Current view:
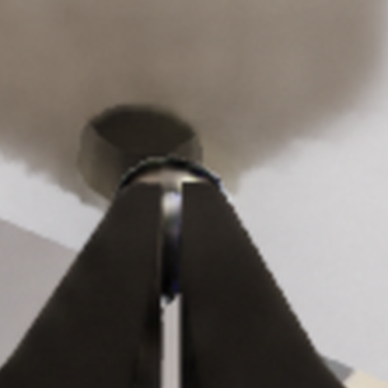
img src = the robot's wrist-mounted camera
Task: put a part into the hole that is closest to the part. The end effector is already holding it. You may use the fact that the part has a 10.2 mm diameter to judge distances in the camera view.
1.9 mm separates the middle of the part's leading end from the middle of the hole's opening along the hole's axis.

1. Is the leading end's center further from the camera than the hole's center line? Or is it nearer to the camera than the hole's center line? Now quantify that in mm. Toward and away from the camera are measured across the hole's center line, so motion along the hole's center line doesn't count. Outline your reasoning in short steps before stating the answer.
Leading end at (172, 197), hole at (138, 157)
Gap along the axis ≈ 1.9 mm
Pushed straight in, it lands at (173, 183)
Its miss has a component of 22.5 px further from the camera
Scale that way ≈ 9.4 px/mm
Offset = 22.5 / 9.4 = 2.4 mm
So: 2.4 mm further
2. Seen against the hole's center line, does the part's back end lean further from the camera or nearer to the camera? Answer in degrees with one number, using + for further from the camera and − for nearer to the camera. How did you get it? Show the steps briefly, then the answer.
If it were straight, the part would be seen about 39° from end-on
It's seen about 38° from end-on
Its back end leans 39 - 38 = 1° nearer to the camera, so its leading end points further from the camera
So: -1
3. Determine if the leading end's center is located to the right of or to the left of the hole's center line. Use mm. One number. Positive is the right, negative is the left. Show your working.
Leading end at (172, 197), hole at (138, 157)
Gap along the axis ≈ 1.9 mm
Pushed straight in, it lands at (173, 183)
Its miss has a component of 37.0 px to the right
Scale that way ≈ 11.62 px/mm
Offset = 37.0 / 11.62 = 3.2 mm
So: 3.2
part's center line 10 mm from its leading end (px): (166, 276)
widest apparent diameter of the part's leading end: 118 px
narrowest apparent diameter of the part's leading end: 95 px
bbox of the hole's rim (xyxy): [75, 103, 202, 208]
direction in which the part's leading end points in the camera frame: [0.08, -0.40, 0.91]
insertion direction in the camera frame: [0.07, -0.42, 0.90]
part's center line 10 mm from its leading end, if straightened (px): (166, 278)
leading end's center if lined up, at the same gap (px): (137, 170)
